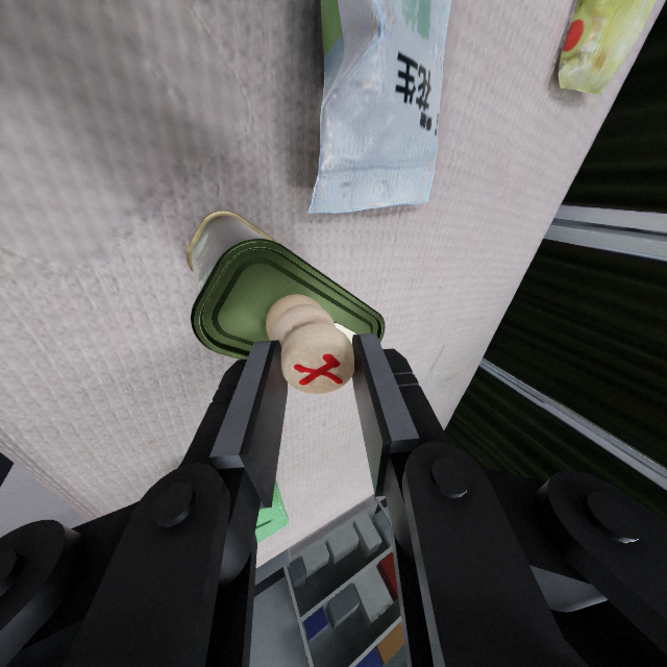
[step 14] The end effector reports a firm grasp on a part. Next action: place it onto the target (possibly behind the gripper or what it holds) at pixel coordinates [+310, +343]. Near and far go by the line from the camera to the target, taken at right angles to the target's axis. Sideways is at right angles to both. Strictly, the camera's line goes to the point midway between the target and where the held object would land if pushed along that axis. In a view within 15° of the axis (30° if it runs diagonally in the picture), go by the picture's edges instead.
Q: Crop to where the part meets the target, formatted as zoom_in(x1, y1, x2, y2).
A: zoom_in(260, 300, 370, 410)
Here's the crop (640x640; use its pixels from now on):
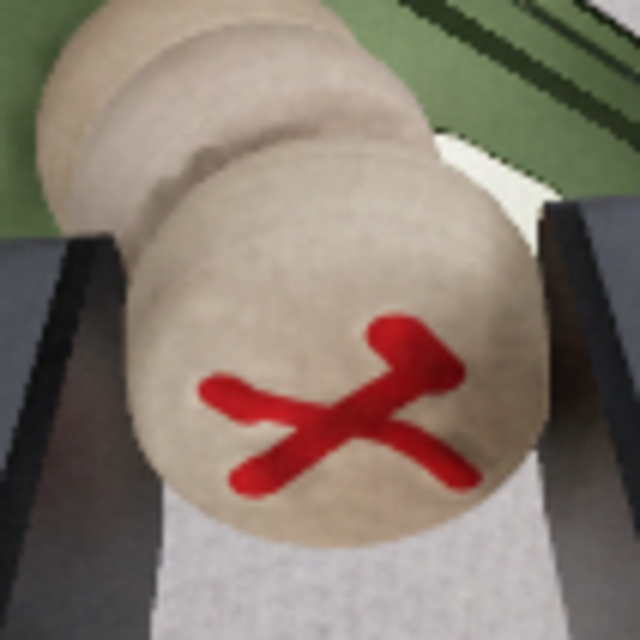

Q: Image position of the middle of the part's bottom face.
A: (339, 294)

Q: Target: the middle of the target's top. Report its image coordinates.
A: (293, 251)

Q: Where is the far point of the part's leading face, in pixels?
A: (420, 423)

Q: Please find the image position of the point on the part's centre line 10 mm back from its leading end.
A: (342, 409)

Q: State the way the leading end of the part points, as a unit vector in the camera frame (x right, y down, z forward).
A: [-0.07, -0.56, 0.83]

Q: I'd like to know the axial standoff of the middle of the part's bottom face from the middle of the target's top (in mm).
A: 5.6

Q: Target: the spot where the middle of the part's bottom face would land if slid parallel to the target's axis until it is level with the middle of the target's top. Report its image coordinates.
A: (301, 246)

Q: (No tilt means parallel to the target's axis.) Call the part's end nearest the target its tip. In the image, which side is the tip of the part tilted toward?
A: Right

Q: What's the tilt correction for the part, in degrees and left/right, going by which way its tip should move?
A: 21° left

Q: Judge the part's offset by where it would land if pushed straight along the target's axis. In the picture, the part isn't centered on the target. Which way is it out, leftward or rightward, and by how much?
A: Rightward, 0.6 mm

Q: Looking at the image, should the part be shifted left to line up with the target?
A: Yes

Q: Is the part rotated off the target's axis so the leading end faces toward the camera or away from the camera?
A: Away

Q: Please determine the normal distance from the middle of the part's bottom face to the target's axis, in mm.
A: 0.6
